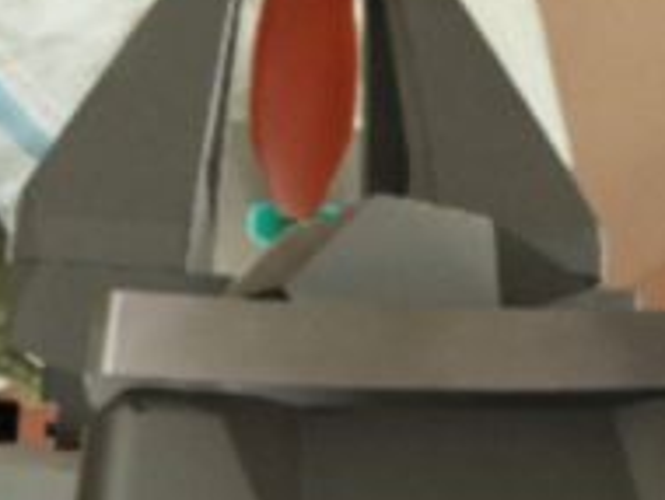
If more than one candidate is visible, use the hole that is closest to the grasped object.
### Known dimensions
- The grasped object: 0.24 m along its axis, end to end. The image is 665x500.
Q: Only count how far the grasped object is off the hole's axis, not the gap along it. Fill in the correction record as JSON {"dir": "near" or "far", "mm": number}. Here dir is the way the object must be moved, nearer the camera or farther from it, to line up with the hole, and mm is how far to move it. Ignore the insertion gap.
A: {"dir": "far", "mm": 2.2}
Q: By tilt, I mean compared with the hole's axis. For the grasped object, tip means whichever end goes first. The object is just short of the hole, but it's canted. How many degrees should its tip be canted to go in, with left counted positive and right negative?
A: +5°
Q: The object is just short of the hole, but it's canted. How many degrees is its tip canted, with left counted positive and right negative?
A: -5°
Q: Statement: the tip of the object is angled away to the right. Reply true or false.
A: true
